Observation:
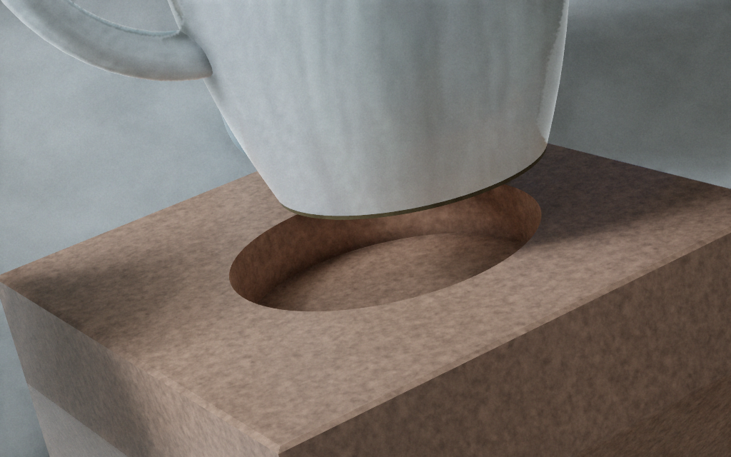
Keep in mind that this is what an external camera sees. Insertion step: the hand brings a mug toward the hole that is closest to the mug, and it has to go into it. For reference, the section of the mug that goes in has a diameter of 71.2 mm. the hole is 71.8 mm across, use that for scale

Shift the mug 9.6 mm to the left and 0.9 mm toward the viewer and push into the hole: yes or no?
Yes. It's already straight, so go ahead.
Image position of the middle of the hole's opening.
(384, 240)
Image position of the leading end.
(412, 169)
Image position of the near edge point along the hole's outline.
(395, 301)
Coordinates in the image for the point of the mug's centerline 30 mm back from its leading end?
(384, 40)
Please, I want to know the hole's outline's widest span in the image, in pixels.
318 px
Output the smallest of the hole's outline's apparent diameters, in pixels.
114 px
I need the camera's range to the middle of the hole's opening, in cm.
39.6 cm
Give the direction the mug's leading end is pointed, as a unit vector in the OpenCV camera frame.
[0.21, 0.92, 0.33]
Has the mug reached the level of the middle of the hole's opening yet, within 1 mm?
No
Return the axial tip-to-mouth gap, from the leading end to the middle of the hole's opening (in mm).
14.9 mm
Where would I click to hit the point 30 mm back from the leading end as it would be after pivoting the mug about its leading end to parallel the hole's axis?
(384, 41)
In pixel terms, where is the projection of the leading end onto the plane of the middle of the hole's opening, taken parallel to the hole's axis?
(425, 230)
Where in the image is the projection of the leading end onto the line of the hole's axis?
(370, 179)
